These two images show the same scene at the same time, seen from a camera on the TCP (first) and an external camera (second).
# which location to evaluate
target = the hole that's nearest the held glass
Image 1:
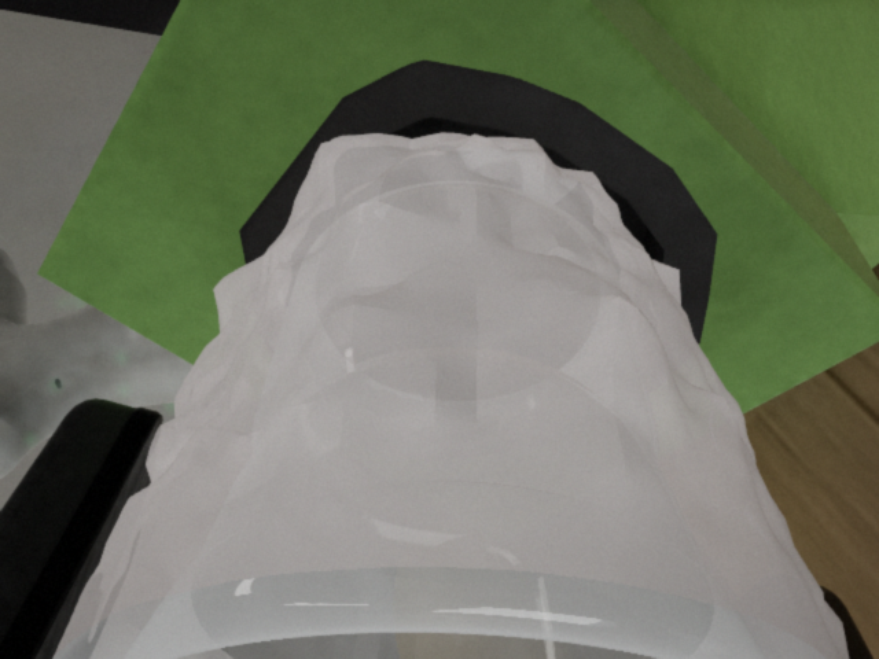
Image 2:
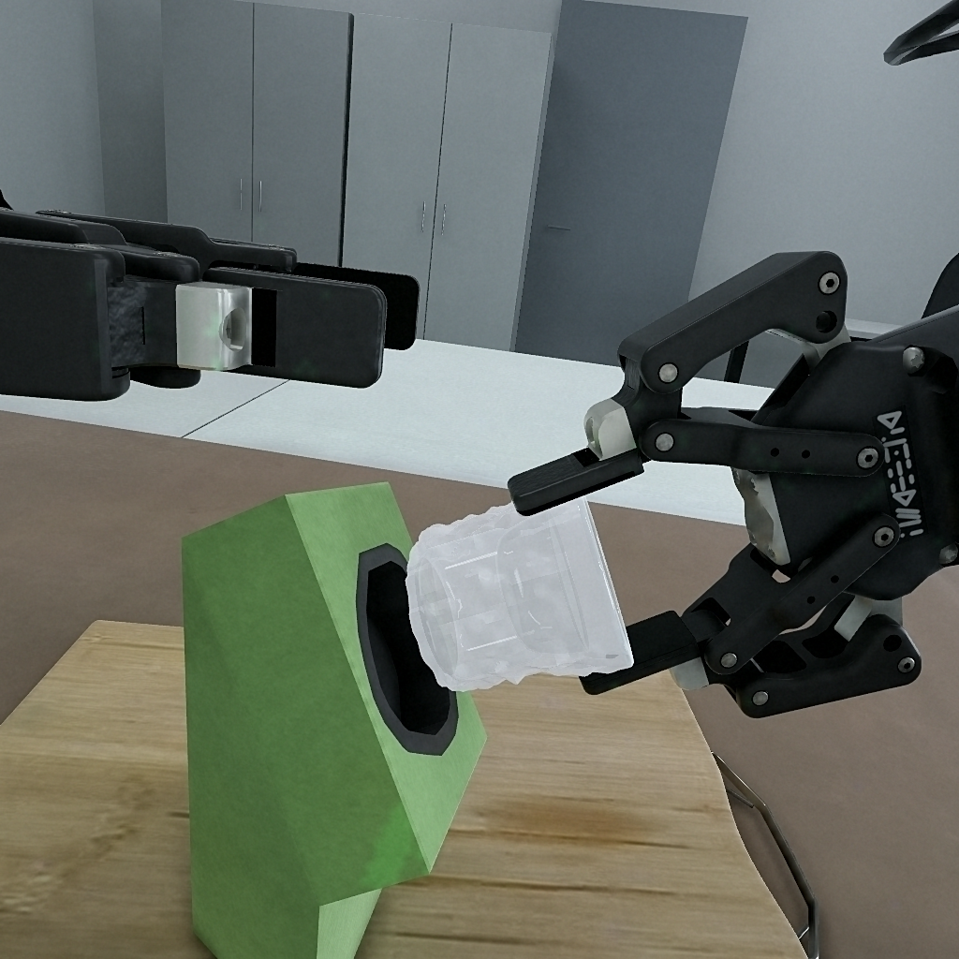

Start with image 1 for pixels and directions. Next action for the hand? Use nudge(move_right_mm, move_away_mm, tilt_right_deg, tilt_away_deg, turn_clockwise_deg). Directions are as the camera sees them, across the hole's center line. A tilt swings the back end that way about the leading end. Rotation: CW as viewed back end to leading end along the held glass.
nudge(3.0, 8.5, -5, -1, 0)
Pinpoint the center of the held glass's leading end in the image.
[437, 305]
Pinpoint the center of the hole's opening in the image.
[457, 312]
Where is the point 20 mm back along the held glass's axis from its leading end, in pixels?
[431, 420]
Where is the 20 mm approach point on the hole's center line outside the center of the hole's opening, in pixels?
[443, 407]
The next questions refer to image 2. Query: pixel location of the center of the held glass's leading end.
[432, 611]
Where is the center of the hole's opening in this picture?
[408, 646]
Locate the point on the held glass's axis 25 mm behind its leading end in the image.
[507, 590]
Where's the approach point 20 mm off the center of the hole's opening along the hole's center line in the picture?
[467, 625]
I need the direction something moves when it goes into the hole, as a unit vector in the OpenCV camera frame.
[-0.91, 0.36, 0.18]
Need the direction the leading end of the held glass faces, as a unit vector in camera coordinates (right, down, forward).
[-0.95, 0.29, 0.16]
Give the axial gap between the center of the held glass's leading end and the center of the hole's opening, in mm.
9.6
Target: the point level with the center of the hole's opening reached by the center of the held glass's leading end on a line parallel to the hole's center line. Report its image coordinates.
[405, 621]
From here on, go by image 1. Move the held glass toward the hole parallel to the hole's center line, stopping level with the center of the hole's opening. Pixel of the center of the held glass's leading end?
[445, 265]
